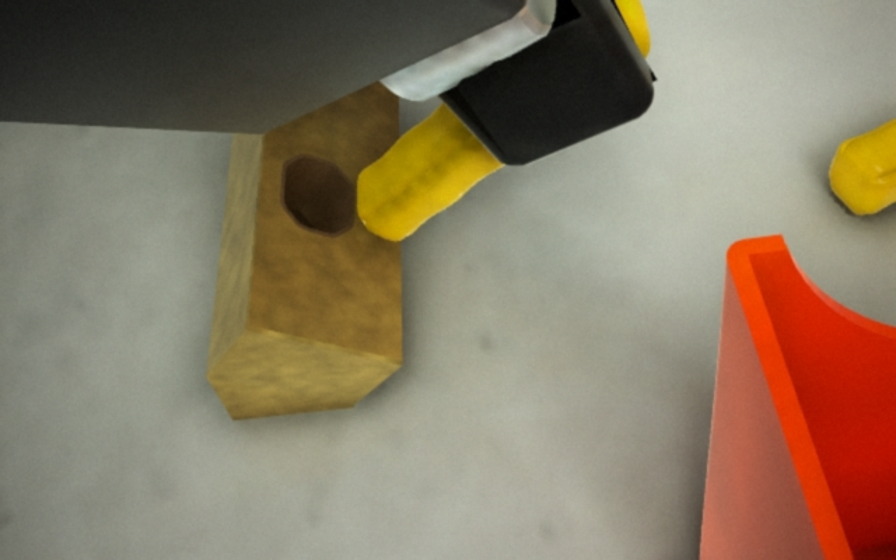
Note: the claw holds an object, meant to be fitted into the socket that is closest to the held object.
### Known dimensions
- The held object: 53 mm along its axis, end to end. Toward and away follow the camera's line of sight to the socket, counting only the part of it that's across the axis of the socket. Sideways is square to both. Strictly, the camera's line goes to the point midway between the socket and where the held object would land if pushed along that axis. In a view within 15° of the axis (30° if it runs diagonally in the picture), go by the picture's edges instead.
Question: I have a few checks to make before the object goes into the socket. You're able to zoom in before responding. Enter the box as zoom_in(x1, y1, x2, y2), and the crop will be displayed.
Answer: zoom_in(210, 90, 500, 380)
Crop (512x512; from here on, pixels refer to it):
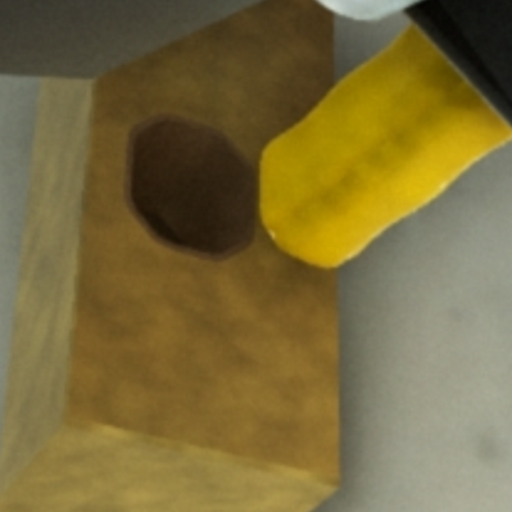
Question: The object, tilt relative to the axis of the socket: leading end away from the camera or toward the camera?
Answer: toward
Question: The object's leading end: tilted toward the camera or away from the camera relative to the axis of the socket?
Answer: toward
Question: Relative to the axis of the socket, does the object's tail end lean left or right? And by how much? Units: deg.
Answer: 7 degrees right
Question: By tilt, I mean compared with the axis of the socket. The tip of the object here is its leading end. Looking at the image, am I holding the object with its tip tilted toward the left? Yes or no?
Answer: Yes
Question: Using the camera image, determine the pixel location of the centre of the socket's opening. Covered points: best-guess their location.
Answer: (191, 186)
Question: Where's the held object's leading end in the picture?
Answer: (295, 213)
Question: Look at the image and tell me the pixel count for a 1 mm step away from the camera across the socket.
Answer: 8.1
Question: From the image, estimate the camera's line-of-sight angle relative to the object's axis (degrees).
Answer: 50
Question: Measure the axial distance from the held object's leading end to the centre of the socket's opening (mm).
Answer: 3.1
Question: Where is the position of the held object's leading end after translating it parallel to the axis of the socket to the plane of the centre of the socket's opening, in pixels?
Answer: (279, 231)
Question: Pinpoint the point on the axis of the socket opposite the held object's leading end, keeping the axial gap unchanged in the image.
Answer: (205, 167)
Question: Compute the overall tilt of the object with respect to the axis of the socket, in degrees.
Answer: 9
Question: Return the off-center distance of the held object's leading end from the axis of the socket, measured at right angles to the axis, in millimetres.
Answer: 9.3
